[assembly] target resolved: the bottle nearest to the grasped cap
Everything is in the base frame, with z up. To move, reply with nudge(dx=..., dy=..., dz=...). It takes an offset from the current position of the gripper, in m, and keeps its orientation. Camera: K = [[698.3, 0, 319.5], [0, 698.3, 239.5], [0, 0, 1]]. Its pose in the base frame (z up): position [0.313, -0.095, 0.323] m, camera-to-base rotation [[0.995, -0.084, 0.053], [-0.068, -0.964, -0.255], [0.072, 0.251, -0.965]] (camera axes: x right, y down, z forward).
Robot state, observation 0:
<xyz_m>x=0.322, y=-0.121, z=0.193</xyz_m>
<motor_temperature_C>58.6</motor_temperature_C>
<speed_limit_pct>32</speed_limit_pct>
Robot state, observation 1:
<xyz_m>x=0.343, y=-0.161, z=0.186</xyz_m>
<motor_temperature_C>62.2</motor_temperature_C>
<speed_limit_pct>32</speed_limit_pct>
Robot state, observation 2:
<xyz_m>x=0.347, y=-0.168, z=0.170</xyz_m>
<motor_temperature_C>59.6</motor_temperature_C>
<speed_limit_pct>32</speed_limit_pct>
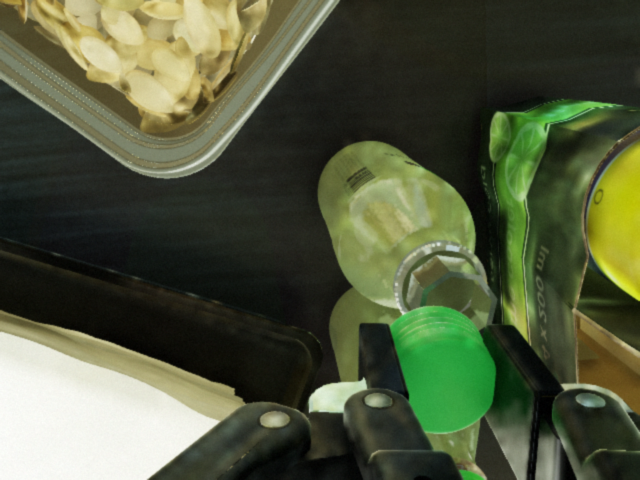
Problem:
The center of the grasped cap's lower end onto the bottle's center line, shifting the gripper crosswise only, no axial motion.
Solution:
nudge(dx=0.008, dy=0.009, dz=0.000)
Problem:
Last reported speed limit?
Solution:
32%
